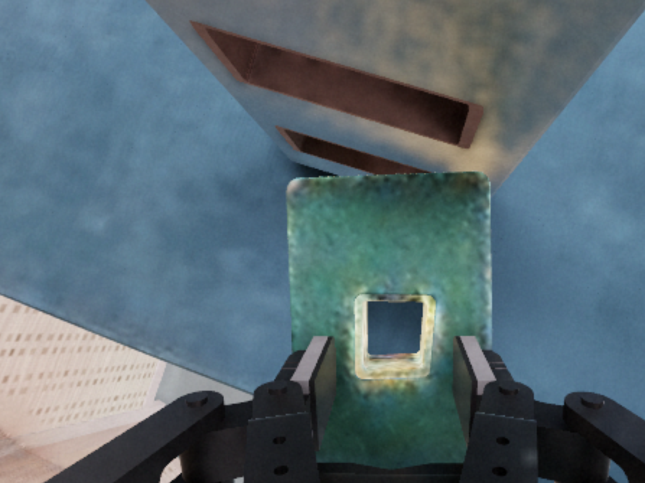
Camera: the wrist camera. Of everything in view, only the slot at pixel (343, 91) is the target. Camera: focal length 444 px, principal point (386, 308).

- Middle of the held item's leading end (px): (388, 178)
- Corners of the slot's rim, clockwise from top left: (202, 26), (470, 105), (458, 144), (245, 81)
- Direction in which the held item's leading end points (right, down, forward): [-0.02, -0.99, -0.14]
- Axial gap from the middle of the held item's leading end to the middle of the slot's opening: 12.5 mm
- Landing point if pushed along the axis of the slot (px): (399, 145)
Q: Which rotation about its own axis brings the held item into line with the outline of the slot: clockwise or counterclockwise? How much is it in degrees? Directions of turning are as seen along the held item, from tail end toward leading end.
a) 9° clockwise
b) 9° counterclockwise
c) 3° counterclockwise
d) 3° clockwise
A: c
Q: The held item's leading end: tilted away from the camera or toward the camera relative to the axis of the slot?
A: Toward
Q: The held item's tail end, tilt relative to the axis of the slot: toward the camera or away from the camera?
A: Away
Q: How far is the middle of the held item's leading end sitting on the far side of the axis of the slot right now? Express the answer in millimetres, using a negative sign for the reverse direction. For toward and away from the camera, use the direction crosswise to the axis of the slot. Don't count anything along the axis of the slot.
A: 29.3
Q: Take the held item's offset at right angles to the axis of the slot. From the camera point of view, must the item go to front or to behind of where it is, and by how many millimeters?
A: To front, 29.3 mm
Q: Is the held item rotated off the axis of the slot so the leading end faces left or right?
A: Left
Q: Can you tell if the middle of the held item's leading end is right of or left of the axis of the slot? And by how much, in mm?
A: Right, 21.9 mm
